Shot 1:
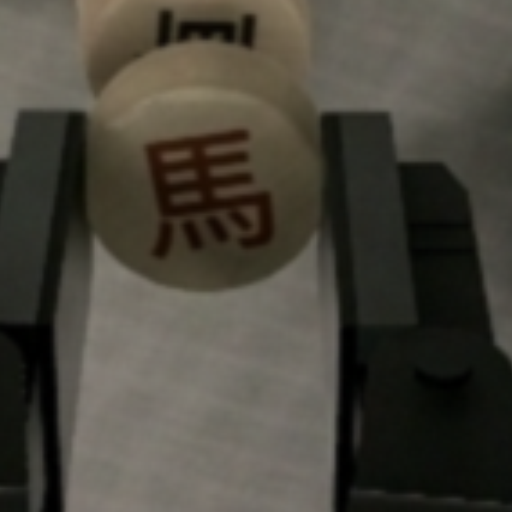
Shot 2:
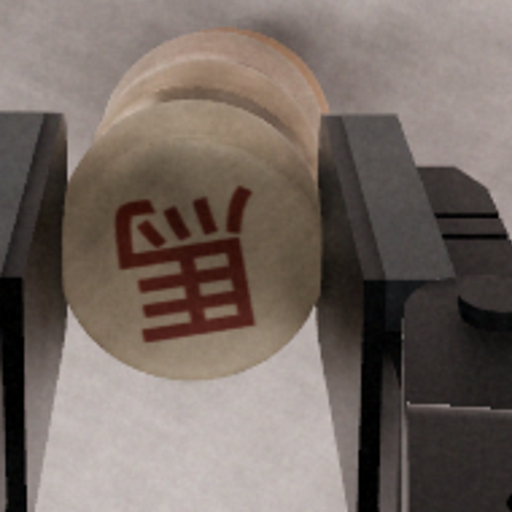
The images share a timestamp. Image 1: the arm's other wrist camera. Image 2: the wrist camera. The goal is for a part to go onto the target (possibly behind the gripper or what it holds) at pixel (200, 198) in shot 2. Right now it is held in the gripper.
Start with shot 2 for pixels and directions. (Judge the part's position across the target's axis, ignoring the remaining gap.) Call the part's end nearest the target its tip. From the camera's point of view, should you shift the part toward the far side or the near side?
The far side
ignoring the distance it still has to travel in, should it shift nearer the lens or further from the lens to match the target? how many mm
further from the lens, 2 mm
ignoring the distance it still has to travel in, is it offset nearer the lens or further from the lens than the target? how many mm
nearer the lens, 2 mm
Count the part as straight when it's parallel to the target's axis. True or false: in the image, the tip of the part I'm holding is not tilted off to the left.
False
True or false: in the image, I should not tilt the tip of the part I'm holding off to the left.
True
